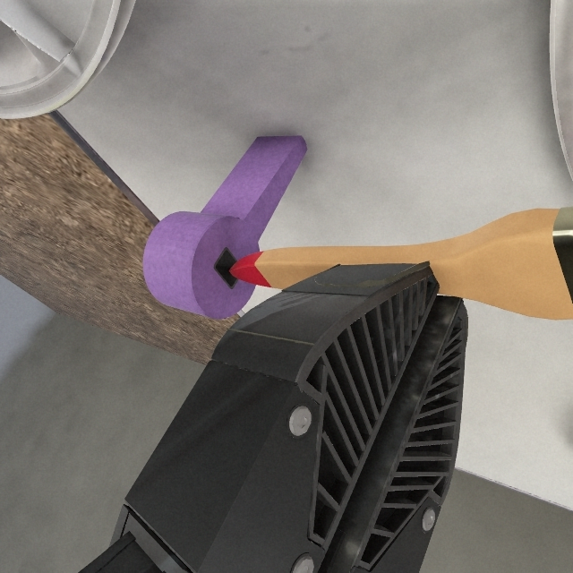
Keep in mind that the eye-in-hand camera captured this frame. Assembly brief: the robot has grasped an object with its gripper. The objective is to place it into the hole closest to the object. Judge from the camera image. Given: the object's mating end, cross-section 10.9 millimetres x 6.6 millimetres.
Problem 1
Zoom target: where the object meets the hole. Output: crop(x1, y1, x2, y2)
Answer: crop(170, 210, 310, 350)
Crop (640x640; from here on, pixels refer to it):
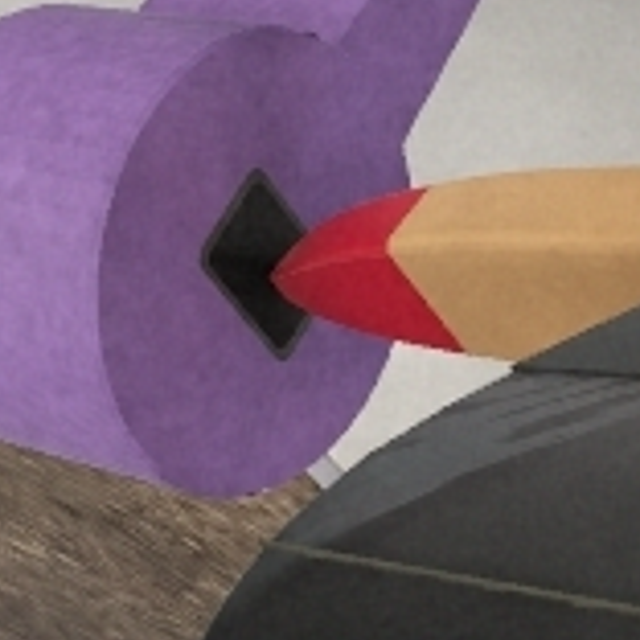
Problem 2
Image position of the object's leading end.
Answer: (293, 272)
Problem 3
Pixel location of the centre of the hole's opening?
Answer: (270, 266)
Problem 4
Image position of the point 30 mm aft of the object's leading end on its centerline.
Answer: (552, 270)
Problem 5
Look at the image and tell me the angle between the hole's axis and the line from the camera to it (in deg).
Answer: 49 degrees
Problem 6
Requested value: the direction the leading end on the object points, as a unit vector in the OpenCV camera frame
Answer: [-0.66, -0.02, 0.75]
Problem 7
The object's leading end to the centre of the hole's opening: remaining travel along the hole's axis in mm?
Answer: 2.5 mm
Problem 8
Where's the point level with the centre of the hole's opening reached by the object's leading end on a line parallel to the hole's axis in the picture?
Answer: (269, 267)
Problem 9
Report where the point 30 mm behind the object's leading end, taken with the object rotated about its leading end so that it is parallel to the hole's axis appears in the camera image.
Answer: (621, 335)
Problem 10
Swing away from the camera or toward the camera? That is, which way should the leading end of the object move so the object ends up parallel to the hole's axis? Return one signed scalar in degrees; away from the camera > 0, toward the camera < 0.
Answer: -16
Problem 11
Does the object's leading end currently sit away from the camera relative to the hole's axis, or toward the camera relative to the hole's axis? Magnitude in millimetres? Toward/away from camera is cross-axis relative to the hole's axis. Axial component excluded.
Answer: toward, 0.1 mm
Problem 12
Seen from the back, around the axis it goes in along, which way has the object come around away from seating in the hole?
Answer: Clockwise
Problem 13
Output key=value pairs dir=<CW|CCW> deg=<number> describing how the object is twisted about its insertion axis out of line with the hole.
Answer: dir=CW deg=7
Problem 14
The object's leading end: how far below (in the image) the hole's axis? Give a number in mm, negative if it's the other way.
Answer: 0.1
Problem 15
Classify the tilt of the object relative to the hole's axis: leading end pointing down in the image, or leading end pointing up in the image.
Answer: down
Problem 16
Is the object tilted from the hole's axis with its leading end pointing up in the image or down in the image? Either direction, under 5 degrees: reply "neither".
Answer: down
